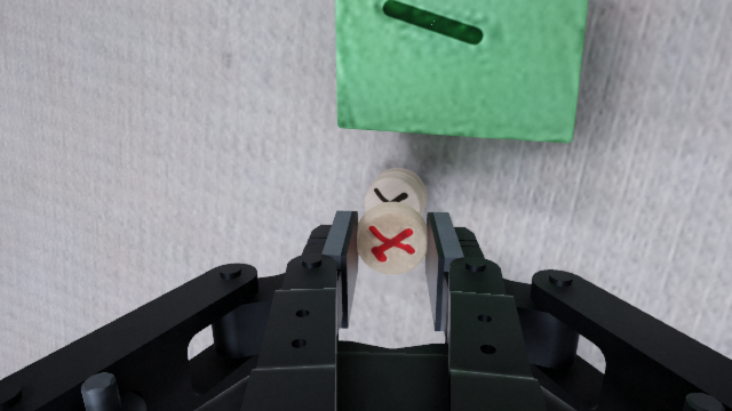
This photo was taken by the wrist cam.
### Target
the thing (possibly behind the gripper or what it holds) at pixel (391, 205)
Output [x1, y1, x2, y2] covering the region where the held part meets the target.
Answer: [330, 130, 470, 270]
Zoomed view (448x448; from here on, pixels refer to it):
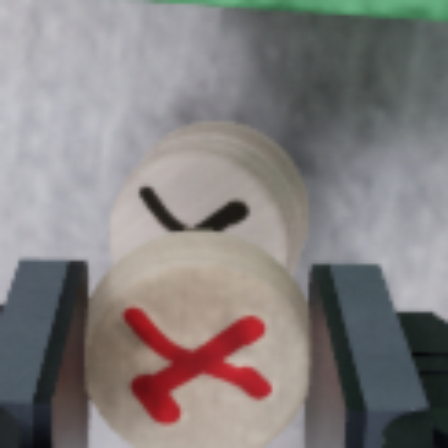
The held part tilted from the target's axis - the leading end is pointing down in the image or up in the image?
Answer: up
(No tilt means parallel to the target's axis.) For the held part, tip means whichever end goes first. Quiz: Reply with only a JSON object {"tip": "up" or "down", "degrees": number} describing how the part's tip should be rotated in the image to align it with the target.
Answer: {"tip": "down", "degrees": 9}
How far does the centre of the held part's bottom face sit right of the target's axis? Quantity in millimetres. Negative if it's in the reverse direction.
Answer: 7.6
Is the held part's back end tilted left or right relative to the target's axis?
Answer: right
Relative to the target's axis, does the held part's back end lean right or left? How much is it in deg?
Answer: 15° right
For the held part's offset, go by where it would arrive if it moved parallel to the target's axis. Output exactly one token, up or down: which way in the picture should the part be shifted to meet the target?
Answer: up
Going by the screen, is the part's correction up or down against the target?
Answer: The correction is up on the screen.
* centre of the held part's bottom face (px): [197, 327]
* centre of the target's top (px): [194, 243]
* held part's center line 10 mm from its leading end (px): [197, 369]
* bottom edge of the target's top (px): [193, 334]
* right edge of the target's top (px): [287, 250]
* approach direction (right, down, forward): [0.31, -0.22, 0.93]
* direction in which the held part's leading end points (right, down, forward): [0.06, -0.37, 0.93]
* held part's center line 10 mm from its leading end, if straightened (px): [171, 353]
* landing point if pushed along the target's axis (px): [253, 270]
